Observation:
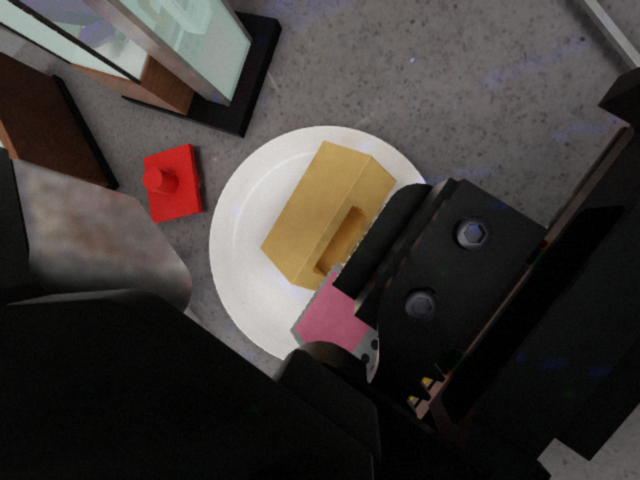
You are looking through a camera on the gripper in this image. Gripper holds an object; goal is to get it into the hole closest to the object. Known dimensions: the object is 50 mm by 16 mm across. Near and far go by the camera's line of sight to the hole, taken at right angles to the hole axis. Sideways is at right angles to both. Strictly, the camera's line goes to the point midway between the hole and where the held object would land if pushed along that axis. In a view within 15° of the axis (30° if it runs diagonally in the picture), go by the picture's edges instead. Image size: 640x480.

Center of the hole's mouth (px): (340, 242)
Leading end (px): (319, 298)
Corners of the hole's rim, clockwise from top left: (353, 203), (368, 214), (328, 277), (311, 271)
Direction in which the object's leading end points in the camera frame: [-0.53, -0.45, 0.72]
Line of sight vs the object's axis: 52.1°
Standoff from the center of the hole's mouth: 0.022 m
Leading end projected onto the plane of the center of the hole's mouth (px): (301, 278)
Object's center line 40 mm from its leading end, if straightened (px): (364, 345)
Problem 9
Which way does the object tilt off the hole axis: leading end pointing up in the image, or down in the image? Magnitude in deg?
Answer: Up, 1.0°
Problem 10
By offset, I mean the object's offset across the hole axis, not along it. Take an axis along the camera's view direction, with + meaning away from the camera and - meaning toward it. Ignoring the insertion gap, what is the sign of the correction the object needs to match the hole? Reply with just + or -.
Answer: +
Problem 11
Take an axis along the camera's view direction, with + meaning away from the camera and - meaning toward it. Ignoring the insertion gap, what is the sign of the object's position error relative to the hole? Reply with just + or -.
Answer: -
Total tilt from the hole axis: 1.2°
